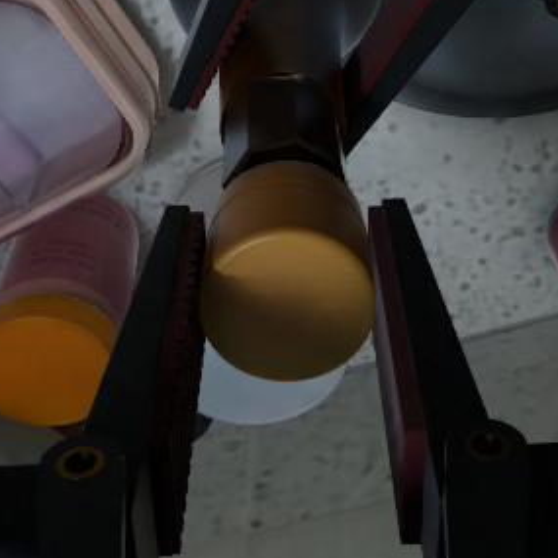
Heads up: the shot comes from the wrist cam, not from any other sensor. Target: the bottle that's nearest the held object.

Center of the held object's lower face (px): (287, 229)
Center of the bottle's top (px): (286, 194)
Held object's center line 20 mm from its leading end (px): (287, 277)
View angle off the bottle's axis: 32 degrees
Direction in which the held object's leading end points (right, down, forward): [-0.05, -0.41, 0.91]
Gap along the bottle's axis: 7.4 mm
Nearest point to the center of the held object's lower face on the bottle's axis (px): (287, 213)
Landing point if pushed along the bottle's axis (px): (286, 210)

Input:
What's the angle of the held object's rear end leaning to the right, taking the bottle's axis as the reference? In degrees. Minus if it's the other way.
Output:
-1

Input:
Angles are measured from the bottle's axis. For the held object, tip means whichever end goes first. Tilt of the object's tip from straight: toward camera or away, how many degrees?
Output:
Away, 6°

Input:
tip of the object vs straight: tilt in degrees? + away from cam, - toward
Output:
+6°

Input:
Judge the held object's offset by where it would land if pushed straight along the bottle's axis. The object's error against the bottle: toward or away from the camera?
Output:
Away

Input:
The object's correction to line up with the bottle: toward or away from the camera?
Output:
Toward
